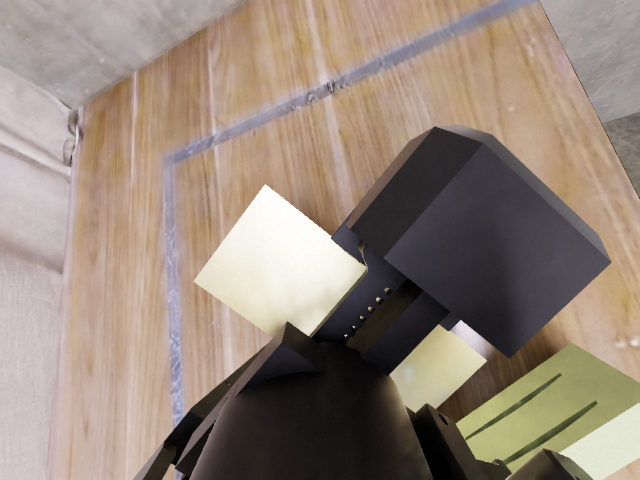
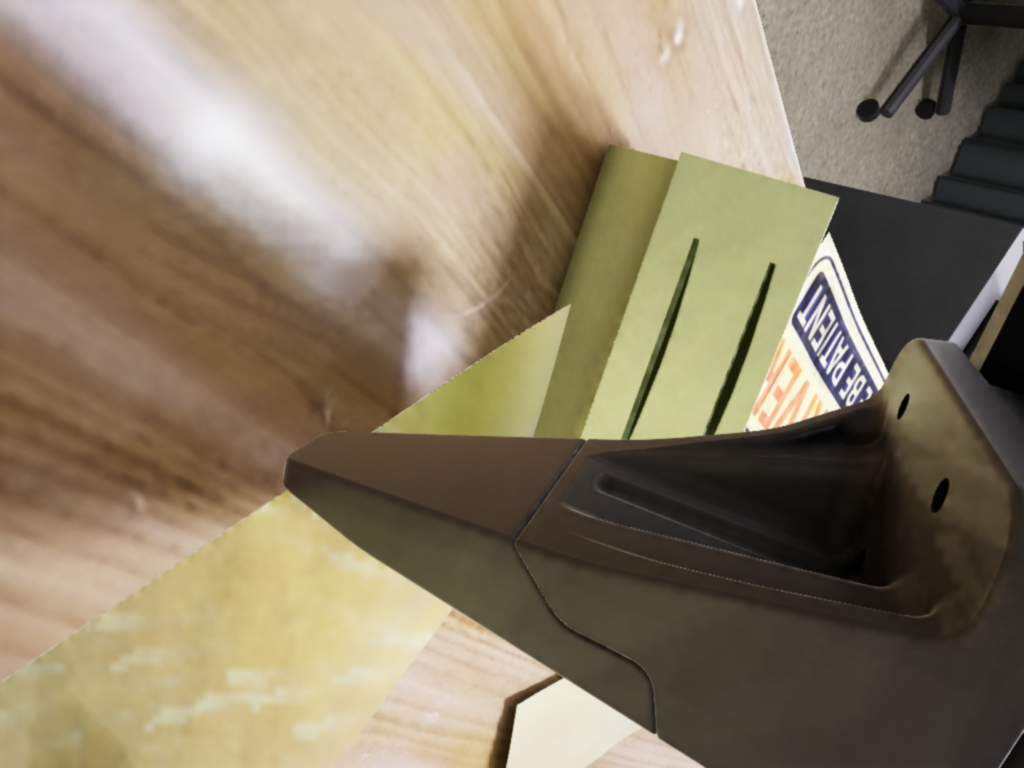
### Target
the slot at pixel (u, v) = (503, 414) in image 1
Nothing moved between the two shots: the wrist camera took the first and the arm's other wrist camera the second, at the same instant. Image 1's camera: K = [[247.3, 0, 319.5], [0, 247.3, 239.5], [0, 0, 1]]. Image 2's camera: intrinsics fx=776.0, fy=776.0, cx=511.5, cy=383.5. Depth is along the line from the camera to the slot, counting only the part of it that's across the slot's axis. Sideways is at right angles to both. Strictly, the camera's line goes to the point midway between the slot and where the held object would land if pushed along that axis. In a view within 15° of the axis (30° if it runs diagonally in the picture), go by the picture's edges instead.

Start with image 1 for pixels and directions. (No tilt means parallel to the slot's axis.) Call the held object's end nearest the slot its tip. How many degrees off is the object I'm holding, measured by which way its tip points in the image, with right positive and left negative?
8°
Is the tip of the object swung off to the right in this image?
Yes.
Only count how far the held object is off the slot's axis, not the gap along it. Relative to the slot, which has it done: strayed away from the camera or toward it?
away
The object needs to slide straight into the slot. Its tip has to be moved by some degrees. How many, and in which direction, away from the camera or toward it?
2 degrees, toward the camera.
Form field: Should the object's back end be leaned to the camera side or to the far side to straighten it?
The back end should be leaned 2° to the far side.
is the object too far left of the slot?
yes
